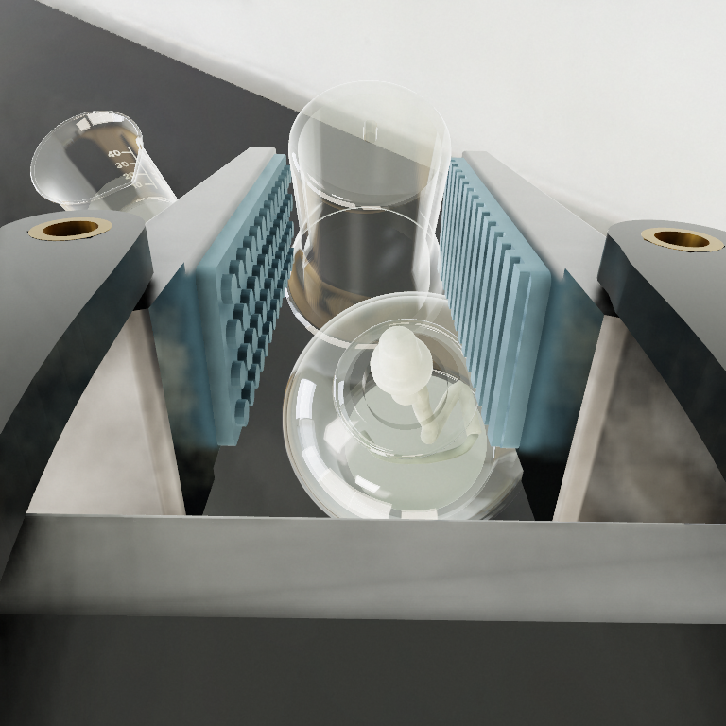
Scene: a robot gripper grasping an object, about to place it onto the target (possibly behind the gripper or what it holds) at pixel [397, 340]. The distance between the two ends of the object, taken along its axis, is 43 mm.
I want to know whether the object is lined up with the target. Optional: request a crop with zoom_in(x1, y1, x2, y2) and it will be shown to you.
zoom_in(210, 110, 460, 360)
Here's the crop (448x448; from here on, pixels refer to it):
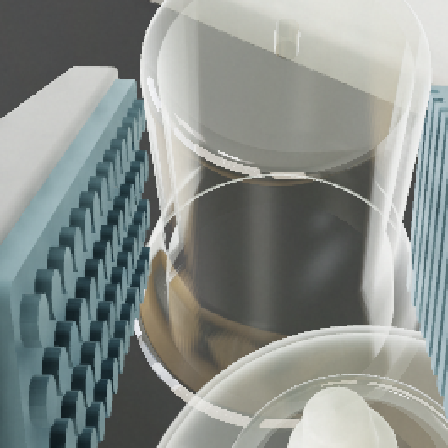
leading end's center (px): [279, 298]
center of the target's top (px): [334, 411]
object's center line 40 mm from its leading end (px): [286, 51]
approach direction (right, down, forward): [0.13, 0.37, 0.92]
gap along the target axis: 33.1 mm
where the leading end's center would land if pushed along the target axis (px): [306, 413]

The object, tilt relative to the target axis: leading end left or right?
left

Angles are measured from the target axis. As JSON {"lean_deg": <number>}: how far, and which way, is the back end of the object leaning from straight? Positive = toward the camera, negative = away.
{"lean_deg": 2}

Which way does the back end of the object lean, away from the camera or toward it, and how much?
Toward the camera, 2 degrees.

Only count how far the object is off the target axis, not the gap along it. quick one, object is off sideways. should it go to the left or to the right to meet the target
to the right

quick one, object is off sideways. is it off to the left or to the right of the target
to the left
